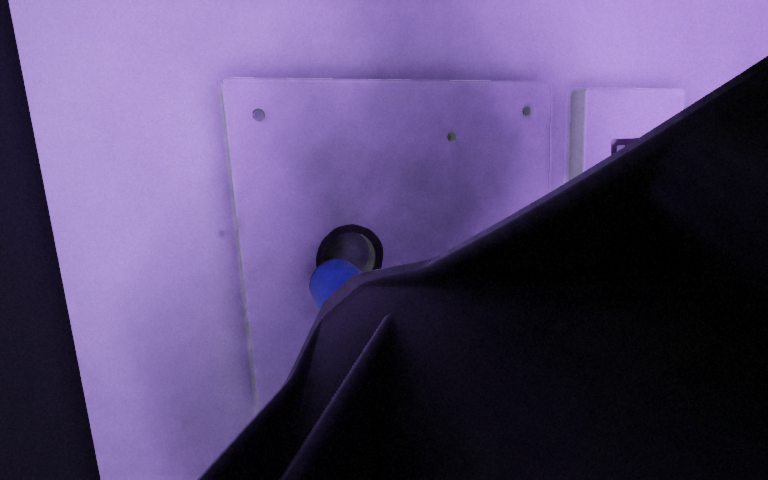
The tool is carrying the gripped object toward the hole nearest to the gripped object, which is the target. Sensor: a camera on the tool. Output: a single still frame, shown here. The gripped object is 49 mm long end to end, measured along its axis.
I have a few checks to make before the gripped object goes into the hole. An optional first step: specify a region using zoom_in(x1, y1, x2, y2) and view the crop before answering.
zoom_in(240, 190, 420, 370)
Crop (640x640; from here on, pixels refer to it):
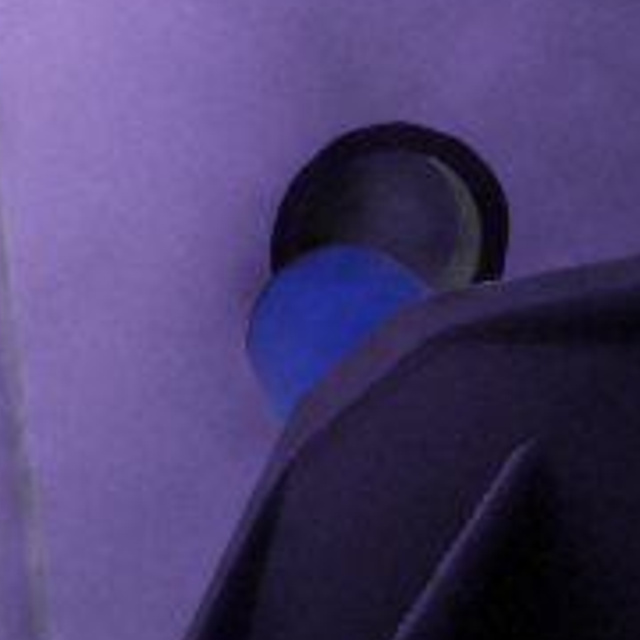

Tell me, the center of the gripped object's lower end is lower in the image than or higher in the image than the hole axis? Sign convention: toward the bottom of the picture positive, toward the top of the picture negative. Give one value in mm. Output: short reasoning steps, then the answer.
Leading end at [339, 334], hole at [392, 244]
Gap along the axis ≈ 5.2 mm
Pushed straight in, it lands at [326, 319]
Its miss has a component of 70.1 px toward the bottom of the picture
Scale that way ≈ 10.88 px/mm
Offset = 70.1 / 10.88 = 6.4 mm
So: 6.4
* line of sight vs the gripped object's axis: 19°
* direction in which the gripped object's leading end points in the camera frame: [-0.32, -0.16, 0.93]
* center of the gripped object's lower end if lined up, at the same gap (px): [407, 256]
